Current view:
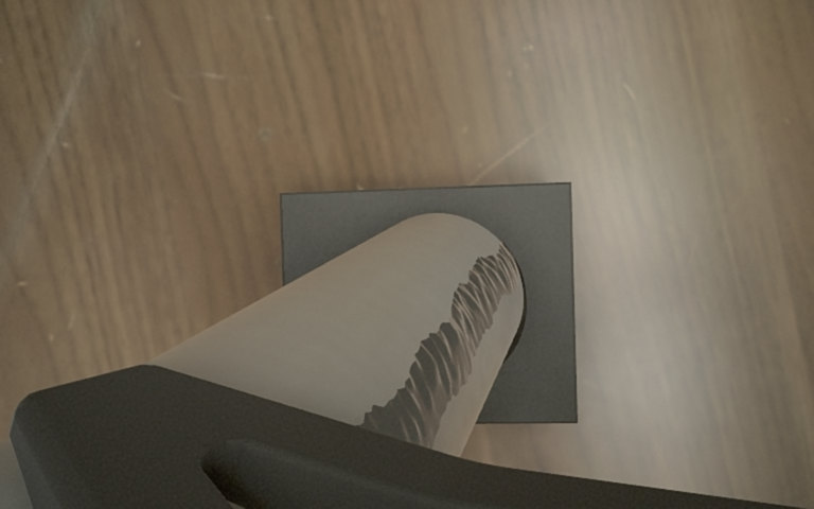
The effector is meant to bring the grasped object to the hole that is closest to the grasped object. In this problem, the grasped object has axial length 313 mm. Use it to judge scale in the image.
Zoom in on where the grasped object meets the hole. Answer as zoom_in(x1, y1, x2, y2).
zoom_in(250, 80, 640, 470)
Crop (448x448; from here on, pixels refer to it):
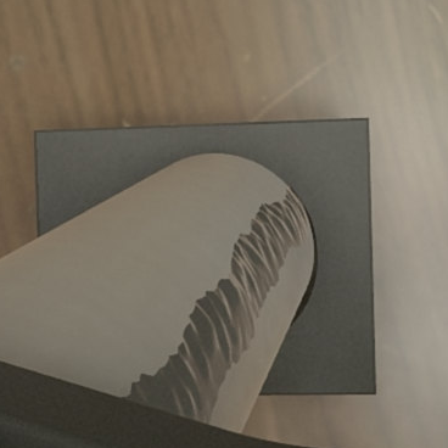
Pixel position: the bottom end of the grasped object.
[216, 248]
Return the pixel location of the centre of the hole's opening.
[219, 259]
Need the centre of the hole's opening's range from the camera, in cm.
21.4 cm
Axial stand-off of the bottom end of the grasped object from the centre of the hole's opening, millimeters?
Can't tell exactly when looking along the axis: probably 0 to 20 mm. A look from the side would help.
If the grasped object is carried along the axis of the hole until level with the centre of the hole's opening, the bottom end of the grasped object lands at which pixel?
[218, 246]
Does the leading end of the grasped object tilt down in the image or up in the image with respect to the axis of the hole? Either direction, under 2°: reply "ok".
up
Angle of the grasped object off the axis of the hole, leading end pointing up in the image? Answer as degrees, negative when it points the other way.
10
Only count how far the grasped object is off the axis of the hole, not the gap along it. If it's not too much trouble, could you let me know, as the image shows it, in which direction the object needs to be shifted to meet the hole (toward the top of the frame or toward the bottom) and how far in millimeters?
Toward the bottom of the frame, 3.1 mm
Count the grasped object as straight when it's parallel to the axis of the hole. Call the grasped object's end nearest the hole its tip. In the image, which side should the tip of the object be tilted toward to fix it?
Left
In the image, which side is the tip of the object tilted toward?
Right
